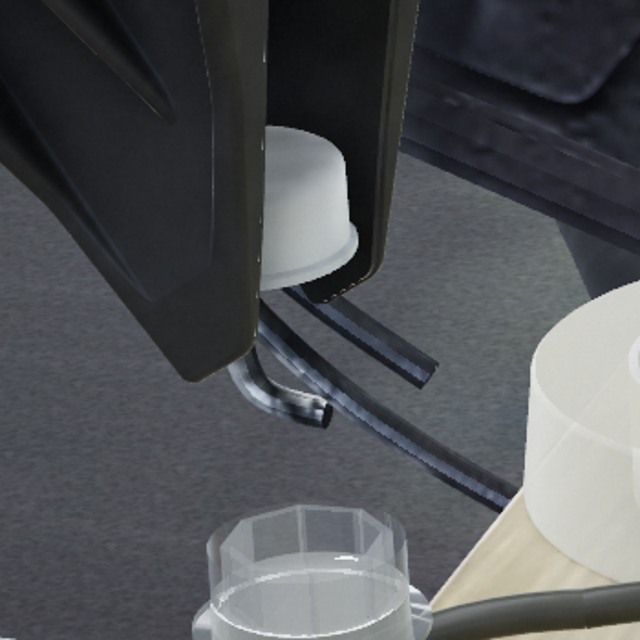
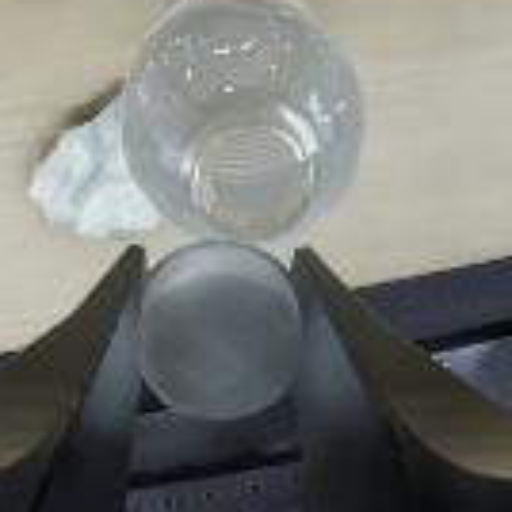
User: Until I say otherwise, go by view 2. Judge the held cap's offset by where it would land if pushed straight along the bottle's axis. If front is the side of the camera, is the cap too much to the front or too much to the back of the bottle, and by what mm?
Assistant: Too much to the back, 10.8 mm.

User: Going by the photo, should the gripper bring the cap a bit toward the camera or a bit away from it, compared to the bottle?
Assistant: A bit toward the camera, 10.8 mm.

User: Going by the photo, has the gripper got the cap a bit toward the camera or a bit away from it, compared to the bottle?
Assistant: A bit away from the camera, 10.8 mm.

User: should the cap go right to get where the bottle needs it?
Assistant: yes
